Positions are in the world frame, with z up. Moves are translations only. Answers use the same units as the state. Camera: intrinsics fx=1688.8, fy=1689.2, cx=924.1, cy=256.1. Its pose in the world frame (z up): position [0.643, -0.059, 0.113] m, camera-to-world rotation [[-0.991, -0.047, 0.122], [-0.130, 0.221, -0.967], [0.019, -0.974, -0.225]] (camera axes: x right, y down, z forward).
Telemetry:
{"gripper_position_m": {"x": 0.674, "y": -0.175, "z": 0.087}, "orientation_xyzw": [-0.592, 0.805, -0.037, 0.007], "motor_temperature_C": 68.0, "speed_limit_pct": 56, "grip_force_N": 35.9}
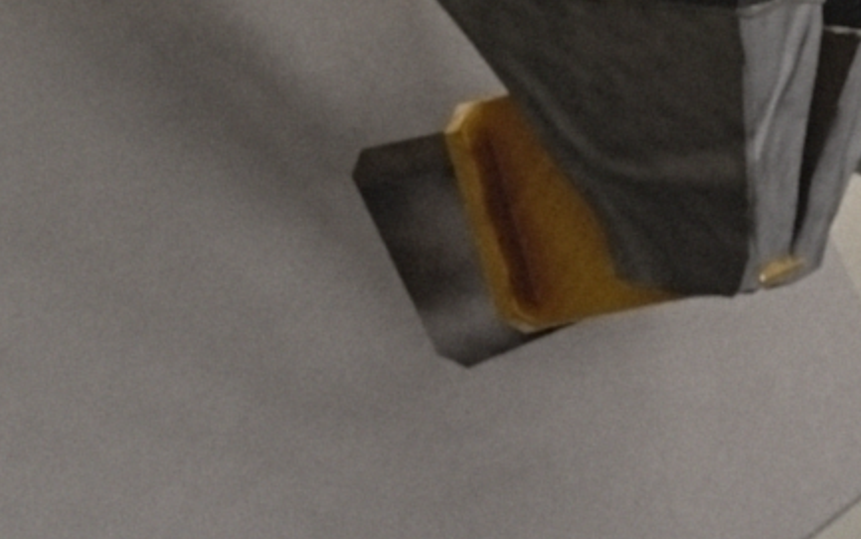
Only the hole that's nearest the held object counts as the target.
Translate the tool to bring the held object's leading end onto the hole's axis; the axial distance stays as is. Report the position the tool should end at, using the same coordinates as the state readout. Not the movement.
{"x": 0.674, "y": -0.175, "z": 0.087}
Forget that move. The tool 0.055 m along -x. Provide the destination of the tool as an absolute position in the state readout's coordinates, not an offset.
{"x": 0.619, "y": -0.175, "z": 0.087}
